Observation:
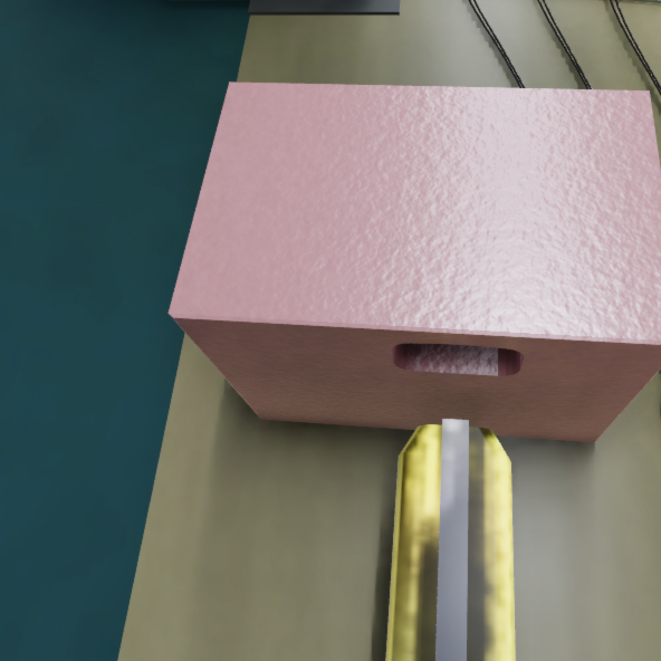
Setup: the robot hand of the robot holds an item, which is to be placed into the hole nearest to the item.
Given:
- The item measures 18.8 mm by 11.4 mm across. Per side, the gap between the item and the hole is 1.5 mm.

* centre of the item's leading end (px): (454,428)
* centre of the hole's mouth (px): (456,359)
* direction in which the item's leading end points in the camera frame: [0.07, -0.86, 0.51]
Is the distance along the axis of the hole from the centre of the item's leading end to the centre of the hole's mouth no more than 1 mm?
no
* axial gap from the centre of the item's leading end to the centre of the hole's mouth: 9.0 mm
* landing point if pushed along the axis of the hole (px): (456,378)
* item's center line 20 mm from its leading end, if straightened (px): (450,554)
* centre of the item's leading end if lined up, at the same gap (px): (454,413)
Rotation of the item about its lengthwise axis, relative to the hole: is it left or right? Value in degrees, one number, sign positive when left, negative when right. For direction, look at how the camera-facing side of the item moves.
0
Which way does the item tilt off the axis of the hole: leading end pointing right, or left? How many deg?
left, 1°
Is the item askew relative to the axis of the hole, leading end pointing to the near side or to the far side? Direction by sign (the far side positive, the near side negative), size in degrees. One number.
1
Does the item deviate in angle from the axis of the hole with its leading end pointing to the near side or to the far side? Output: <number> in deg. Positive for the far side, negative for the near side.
1
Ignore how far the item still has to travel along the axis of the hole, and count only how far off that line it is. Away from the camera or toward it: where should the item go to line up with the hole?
Toward it
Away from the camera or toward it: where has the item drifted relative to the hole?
Away from it
